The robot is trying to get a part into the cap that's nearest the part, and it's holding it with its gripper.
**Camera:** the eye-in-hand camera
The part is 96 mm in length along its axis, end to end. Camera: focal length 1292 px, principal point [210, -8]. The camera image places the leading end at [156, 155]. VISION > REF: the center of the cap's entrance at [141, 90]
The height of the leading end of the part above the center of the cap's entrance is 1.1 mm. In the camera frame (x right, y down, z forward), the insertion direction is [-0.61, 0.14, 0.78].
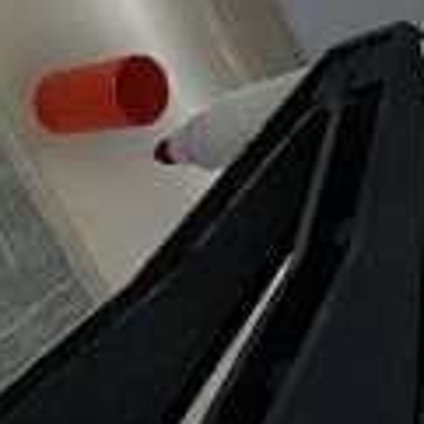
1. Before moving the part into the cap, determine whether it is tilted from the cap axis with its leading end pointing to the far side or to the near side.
far side
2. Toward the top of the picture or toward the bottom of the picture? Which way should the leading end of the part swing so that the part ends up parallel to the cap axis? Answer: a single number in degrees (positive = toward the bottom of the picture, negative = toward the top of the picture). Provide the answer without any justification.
-6
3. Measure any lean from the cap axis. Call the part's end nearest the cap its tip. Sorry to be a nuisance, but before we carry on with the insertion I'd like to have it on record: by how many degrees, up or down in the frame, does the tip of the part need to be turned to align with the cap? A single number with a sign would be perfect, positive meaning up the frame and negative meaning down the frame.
+6°
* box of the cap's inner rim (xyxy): [115, 59, 166, 121]
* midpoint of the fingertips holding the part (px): [415, 86]
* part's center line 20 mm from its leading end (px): [237, 133]
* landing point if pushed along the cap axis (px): [152, 155]
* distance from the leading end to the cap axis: 0.0095 m
